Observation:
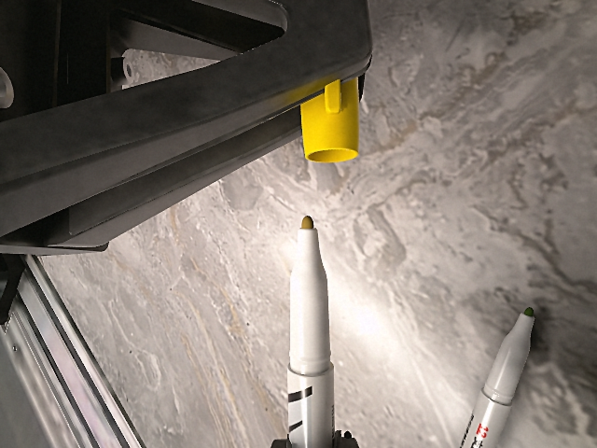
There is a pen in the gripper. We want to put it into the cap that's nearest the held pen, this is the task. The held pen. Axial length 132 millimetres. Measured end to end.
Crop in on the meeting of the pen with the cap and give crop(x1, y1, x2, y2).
crop(200, 90, 460, 350)
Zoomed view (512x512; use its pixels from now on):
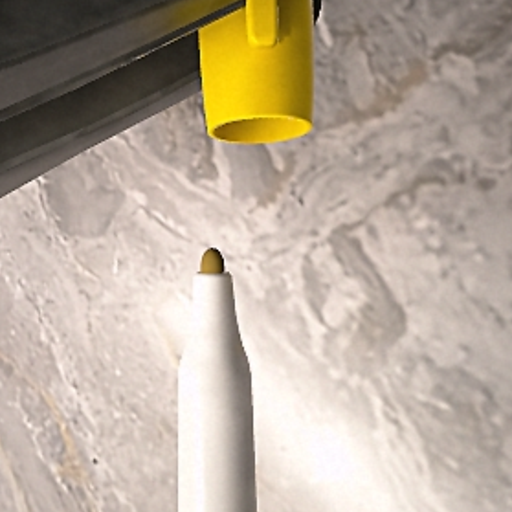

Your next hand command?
Swing the pen's rear end 11 degrees closer to the camera, pivoting on its leading end. Shift the pen 5 mm right and 3 mm closer to the camera. Then guide it straight in.
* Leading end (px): (212, 247)
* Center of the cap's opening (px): (260, 130)
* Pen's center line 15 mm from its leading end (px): (214, 386)
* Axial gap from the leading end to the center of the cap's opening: 12 mm
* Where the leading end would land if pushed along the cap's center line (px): (208, 140)
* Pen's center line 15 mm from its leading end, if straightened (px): (217, 391)
